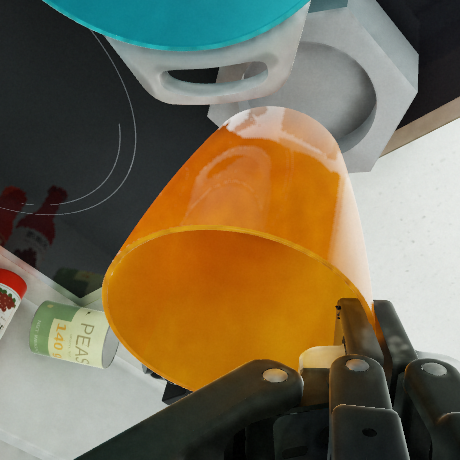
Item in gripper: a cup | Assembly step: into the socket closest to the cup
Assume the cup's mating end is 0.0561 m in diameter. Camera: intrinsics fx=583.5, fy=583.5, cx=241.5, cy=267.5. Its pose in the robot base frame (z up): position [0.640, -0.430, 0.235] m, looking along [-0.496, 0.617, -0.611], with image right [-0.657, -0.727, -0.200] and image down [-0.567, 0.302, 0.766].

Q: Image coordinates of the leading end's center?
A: (275, 165)
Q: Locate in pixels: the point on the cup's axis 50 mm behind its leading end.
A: (251, 258)
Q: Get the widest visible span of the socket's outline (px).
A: 139 px
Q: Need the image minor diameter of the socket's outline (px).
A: 117 px
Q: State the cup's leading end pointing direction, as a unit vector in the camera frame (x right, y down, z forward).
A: [0.19, -0.71, 0.68]
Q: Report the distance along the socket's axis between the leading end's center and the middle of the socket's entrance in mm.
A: 37.6 mm
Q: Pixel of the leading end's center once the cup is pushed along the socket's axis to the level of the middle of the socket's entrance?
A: (290, 105)
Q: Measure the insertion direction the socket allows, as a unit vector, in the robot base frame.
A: [0.00, 0.00, -1.00]
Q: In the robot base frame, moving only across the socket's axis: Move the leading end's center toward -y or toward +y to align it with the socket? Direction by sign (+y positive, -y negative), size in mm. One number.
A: -5.1
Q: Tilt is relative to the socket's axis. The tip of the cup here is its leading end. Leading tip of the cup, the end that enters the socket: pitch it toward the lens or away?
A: Toward the lens
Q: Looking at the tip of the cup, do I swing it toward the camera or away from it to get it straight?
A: Toward
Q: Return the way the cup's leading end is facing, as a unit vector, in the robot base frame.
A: [-0.06, 0.07, -1.00]
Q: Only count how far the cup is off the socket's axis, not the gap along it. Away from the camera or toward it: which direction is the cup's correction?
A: Toward the camera.
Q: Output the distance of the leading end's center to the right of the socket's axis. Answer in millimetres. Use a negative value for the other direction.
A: -6.2
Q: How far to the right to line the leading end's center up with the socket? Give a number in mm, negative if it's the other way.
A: 6.2
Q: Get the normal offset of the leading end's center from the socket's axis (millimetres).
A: 6.3 mm
